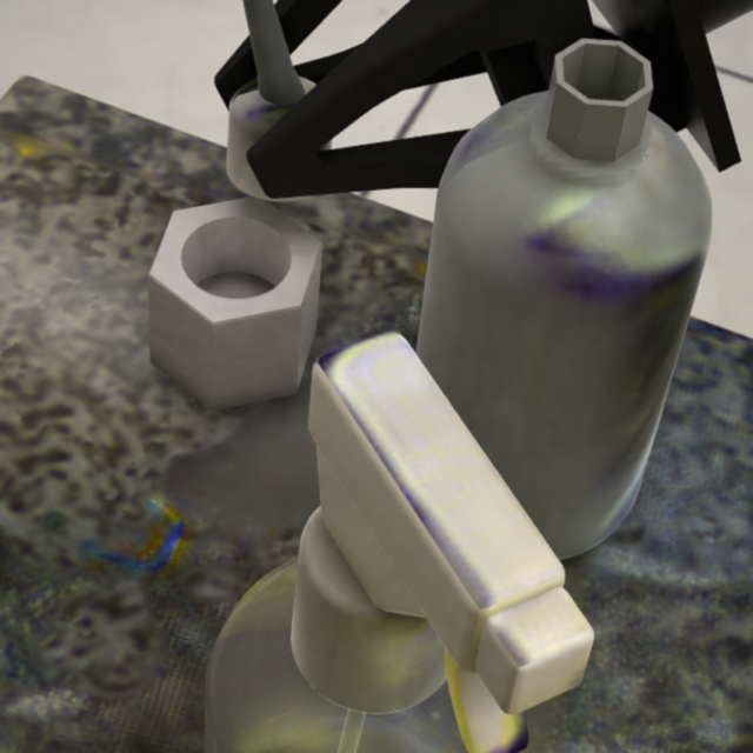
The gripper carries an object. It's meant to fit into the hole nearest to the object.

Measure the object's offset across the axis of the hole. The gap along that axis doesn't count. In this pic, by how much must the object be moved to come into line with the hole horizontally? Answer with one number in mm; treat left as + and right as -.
+9.3 mm
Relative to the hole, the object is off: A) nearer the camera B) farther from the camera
B
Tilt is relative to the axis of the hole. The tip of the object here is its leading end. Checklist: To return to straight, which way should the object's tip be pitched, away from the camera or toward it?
The tip should be pitched 9° away from the camera.
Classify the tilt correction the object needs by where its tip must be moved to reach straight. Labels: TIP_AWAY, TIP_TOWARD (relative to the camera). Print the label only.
TIP_AWAY
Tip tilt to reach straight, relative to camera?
9° away from the camera.
